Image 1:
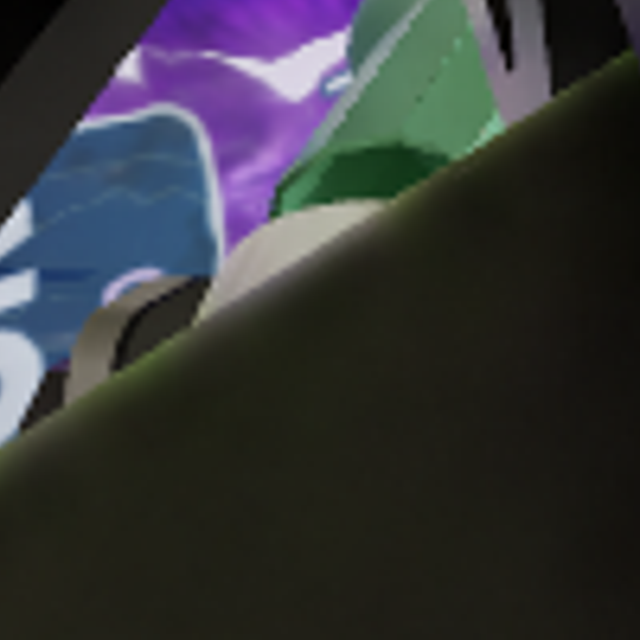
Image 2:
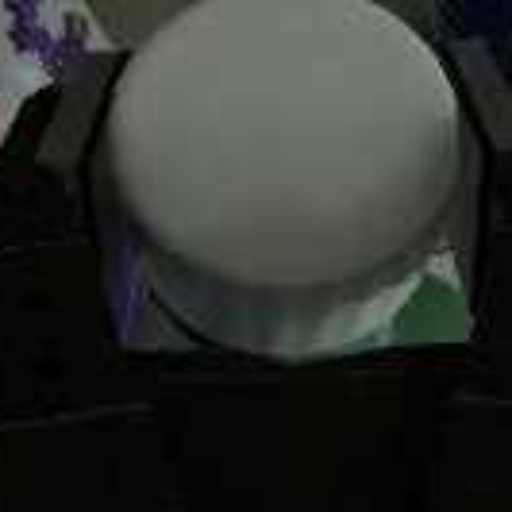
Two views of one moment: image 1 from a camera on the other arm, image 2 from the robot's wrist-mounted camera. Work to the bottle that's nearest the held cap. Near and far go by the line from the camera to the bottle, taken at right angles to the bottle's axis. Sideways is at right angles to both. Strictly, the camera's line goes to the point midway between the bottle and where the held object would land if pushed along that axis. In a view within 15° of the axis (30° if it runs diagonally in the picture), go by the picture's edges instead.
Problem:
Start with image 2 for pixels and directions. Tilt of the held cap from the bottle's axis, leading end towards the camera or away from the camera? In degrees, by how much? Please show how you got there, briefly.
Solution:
Leading end at (284,216)
30 mm back along its center line: (286,135)
If it were straight, that would be at (270,87)
The difference has a component of 45.7 px towards the camera
At about 6.59 px/mm, that's 45.7 / 6.59 = 6.9 mm
Its back end leans asin(6.9 / 30) = 13° that way, so its leading end points away from the camera
Answer: 13 degrees away

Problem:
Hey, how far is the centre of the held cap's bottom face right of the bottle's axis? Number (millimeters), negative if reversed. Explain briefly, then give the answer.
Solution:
Leading end at (284,216), bottle at (267,245)
Gap along the axis ≈ 7.9 mm
Pushed straight on, it lands at (287,244)
Its miss has a component of 20.3 px right
Scale that way ≈ 6.78 px/mm
Offset = 20.3 / 6.78 = 3.0 mm
Answer: 3.0

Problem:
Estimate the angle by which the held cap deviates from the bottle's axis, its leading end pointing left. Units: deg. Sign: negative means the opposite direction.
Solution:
2

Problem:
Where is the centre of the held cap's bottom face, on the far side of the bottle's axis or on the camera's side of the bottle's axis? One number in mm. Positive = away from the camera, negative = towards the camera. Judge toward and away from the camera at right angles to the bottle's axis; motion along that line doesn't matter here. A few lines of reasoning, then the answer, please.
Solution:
Image 2: leading end at (284,216), bottle at (267,245)
Image 1: leading end at (394,303), bottle at (402,255)
Let g be the gap along the axis, d the offset away from image 2's camera, and s the offset to the right in image 2
s ≈ 3.0 mm
In image 2 it looks 3.8 mm out along the axis: 0.51 g + 0.86 d - 0.01 s = 3.8
In image 1 it looks 4.7 mm out along the axis: 0.75 g - 0.52 d - 0.42 s = 4.7
Solving: g = 7.8 mm, d = -0.2 mm
Answer: -0.2

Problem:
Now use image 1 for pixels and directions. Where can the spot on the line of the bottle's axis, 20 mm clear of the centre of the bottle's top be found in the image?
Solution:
(320,381)

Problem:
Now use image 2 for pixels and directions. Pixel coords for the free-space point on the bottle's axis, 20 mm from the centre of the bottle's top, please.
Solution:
(256,170)

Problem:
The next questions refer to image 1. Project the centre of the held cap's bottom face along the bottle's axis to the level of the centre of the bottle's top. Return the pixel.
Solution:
(424,255)

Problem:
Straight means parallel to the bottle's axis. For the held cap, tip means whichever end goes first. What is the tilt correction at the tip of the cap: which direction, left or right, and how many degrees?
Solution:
Right, 10°

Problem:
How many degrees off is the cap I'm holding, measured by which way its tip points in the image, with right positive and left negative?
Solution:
-10°
